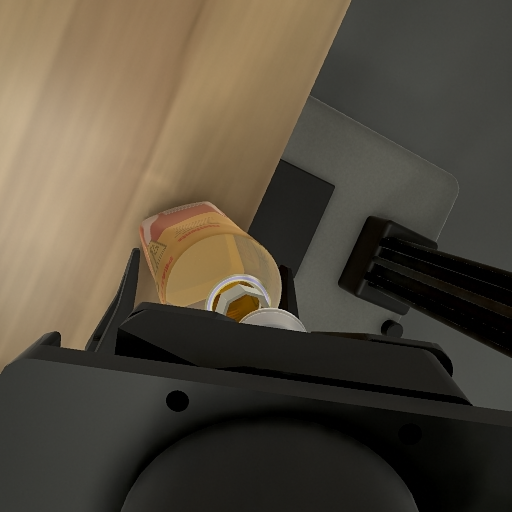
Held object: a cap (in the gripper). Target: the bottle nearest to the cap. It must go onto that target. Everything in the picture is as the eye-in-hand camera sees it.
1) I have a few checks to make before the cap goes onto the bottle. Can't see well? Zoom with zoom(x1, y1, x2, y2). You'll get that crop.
zoom(220, 260, 350, 390)
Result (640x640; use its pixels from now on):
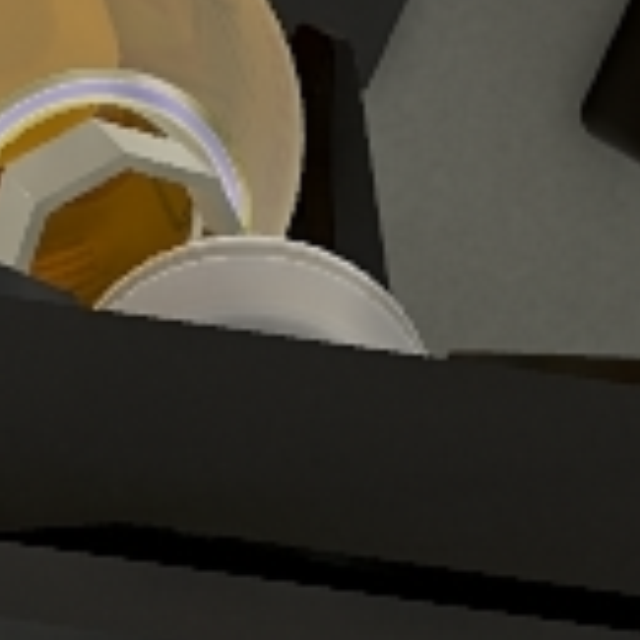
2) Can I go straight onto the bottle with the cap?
Not yet. Tilt the cap's tail end 18 deg right, pivoting on its leading end. Then push it straight on.
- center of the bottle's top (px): x=133, y=281
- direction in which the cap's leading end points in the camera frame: [0.03, -0.21, 0.98]
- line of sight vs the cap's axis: 22 deg
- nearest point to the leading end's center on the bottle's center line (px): x=244, y=409
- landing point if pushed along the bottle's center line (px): x=135, y=288
